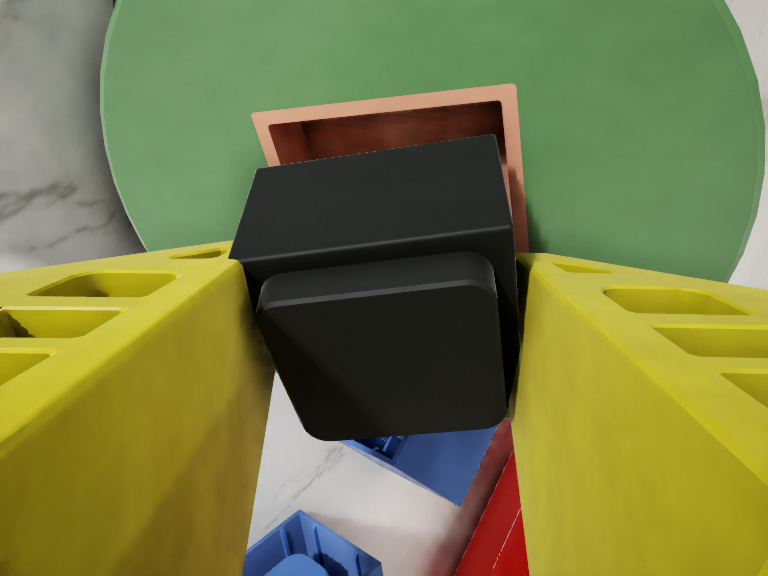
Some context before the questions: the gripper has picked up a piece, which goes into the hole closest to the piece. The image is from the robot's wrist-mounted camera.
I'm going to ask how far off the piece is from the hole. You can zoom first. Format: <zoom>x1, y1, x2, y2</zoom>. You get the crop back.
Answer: <zoom>150, 0, 580, 430</zoom>
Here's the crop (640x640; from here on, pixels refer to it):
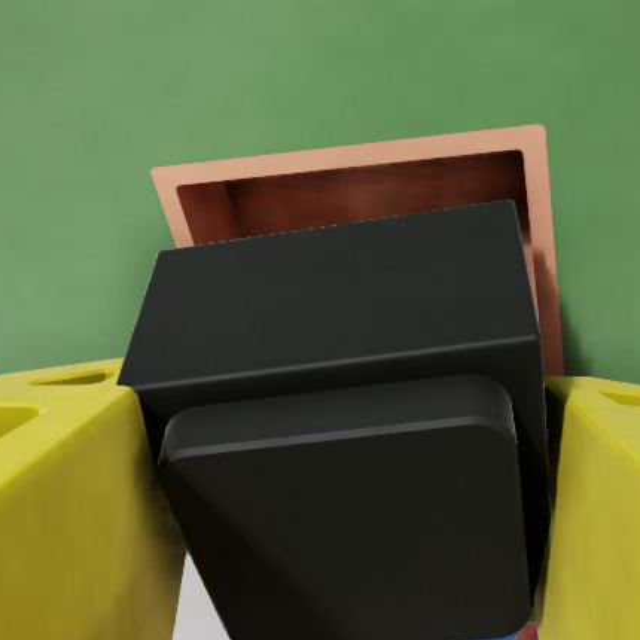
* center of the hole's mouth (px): (372, 322)
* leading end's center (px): (361, 364)
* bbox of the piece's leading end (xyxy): [156, 197, 532, 490]
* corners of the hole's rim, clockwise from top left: (174, 185), (522, 148), (550, 445), (262, 449)
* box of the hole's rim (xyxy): [174, 148, 550, 449]
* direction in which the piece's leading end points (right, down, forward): [0.03, -0.68, 0.73]
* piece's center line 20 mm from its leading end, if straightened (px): (310, 505)
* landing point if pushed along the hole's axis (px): (376, 323)

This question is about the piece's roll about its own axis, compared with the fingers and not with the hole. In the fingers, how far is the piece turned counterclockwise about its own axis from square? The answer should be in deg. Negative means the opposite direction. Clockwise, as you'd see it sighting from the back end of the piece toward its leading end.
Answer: 10

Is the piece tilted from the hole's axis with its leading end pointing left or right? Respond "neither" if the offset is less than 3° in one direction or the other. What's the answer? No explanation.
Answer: left

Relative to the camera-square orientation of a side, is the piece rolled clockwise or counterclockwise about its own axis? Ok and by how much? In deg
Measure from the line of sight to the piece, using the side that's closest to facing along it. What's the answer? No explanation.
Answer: counterclockwise, 11°

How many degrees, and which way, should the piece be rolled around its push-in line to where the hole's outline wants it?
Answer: 2° counterclockwise.

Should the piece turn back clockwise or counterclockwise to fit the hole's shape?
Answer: counterclockwise

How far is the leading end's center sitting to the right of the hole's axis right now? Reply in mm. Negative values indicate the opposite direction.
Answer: 0

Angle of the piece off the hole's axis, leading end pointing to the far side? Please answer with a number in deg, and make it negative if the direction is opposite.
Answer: 0
